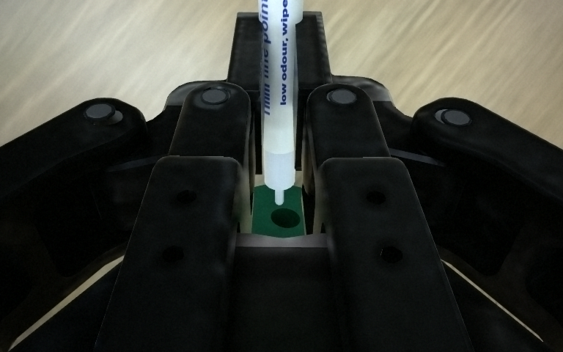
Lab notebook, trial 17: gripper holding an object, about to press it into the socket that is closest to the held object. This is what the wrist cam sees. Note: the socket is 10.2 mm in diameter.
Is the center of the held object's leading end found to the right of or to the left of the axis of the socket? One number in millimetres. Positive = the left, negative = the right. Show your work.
Leading end at (279, 204), socket at (285, 217)
Gap along the axis ≈ 7.1 mm
Pushed straight in, it lands at (276, 220)
Its miss has a component of 8.4 px to the left
Scale that way ≈ 2.93 px/mm
Offset = 8.4 / 2.93 = 2.9 mm
Answer: 2.9

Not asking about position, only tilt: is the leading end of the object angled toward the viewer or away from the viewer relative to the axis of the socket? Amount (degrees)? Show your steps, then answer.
If it were straight, the object would be seen about 51° from end-on
It's seen about 46° from end-on
Its rear end leans 51 - 46 = 5° toward the viewer, so its leading end points away from the viewer
Answer: away, 5°

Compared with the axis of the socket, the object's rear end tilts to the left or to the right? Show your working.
Leading end at (279, 204)
50 mm back along its center line: (280, 66)
If it were straight, that would be at (303, 61)
The difference has a component of 21.7 px to the left
At about 3.76 px/mm, that's 21.7 / 3.76 = 5.8 mm
Its rear end leans asin(5.8 / 50) = 7° that way, so its leading end points to the right
Answer: left

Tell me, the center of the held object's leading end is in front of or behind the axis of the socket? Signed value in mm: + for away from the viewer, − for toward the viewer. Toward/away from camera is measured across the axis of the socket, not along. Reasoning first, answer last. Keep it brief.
Leading end at (279, 204), socket at (285, 217)
Gap along the axis ≈ 7.1 mm
Pushed straight in, it lands at (276, 220)
Its miss has a component of 3.8 px toward the viewer
Scale that way ≈ 1.91 px/mm
Offset = 3.8 / 1.91 = 2.0 mm
Answer: -2.0

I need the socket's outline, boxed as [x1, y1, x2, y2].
[270, 208, 300, 228]

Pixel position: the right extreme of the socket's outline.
(300, 220)

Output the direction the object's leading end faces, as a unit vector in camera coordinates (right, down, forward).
[-0.01, 0.76, 0.65]

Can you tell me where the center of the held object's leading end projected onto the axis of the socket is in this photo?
(288, 201)
